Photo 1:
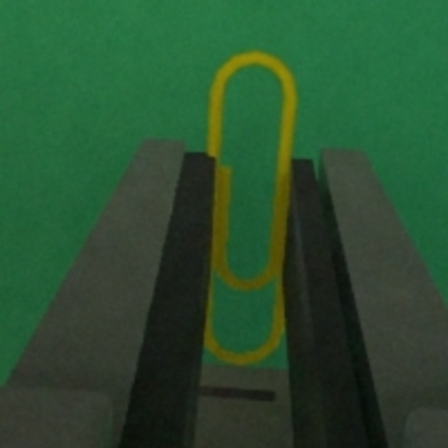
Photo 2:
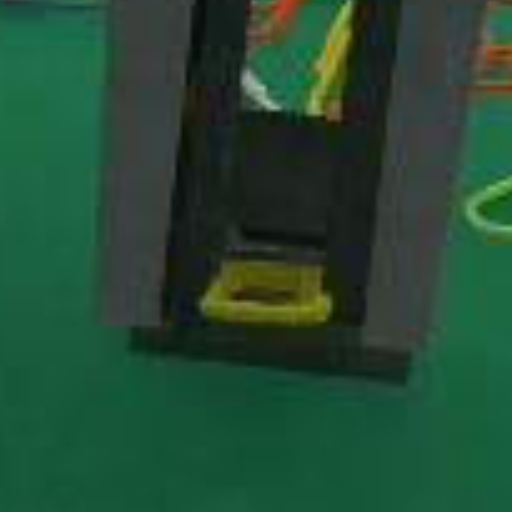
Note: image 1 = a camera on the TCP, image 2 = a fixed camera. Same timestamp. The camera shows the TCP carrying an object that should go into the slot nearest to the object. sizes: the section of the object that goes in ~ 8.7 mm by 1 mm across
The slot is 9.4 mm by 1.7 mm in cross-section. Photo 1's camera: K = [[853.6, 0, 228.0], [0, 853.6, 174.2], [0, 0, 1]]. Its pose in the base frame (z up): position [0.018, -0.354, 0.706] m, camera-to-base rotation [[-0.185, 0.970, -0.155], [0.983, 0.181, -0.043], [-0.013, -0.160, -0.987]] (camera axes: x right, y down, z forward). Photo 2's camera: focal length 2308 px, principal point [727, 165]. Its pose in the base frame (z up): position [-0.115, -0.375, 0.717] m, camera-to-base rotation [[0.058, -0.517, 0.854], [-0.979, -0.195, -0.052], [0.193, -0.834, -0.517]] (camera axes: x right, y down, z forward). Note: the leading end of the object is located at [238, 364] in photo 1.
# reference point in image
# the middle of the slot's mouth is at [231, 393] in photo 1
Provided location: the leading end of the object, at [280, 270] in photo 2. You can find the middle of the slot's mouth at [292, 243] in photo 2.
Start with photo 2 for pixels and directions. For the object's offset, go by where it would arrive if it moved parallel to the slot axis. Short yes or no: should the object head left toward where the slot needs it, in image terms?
No

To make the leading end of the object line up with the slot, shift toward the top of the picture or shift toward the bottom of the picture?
Up

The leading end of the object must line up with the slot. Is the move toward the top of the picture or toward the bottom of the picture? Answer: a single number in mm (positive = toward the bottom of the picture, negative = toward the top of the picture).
-1.9

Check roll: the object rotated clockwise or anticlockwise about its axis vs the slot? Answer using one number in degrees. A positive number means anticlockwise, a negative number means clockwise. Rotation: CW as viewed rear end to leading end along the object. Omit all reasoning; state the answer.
3
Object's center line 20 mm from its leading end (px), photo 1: [252, 184]
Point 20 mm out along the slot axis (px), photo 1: [244, 215]
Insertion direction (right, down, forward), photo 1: [-0.06, 0.92, 0.39]
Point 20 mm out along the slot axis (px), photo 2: [279, 257]
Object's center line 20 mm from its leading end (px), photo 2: [265, 294]
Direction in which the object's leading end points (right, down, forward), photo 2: [-0.14, -0.03, 0.99]
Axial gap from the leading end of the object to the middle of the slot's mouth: 2.1 mm
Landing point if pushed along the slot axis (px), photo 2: [281, 268]
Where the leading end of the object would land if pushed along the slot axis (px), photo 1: [237, 381]
